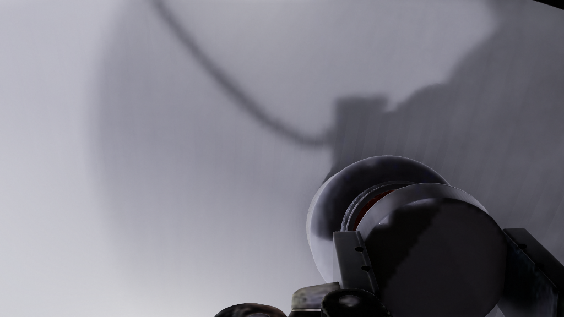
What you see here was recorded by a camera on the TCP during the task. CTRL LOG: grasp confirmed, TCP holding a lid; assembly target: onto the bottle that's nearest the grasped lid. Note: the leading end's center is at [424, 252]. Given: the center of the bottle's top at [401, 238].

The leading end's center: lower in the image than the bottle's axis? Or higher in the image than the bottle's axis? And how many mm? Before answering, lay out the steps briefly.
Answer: Leading end at [424, 252], bottle at [401, 238]
Gap along the axis ≈ 25.7 mm
Pushed straight on, it lands at [406, 245]
Its miss has a component of 6.8 px down in the image
Scale that way ≈ 3.2 px/mm
Offset = 6.8 / 3.2 = 2.1 mm
Final answer: 2.1 mm lower

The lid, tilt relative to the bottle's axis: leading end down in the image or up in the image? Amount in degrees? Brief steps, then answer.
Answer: Leading end at [424, 252]
10 mm back along its center line: [433, 268]
If it were straight, that would be at [432, 255]
The difference has a component of 13.4 px down in the image
At about 3.93 px/mm, that's 13.4 / 3.93 = 3.4 mm
Its rear end leans asin(3.4 / 10) = 20° that way, so its leading end points up in the image
Final answer: 20° up

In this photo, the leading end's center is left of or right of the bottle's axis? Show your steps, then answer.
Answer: Leading end at [424, 252], bottle at [401, 238]
Gap along the axis ≈ 25.7 mm
Pushed straight on, it lands at [406, 245]
Its miss has a component of 4.8 px right
Scale that way ≈ 3.2 px/mm
Offset = 4.8 / 3.2 = 1.5 mm
Final answer: right

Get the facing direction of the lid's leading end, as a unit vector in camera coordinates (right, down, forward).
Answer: [-0.01, -0.28, 0.96]

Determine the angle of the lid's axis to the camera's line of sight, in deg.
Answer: 28

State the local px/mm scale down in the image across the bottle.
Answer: 3.2
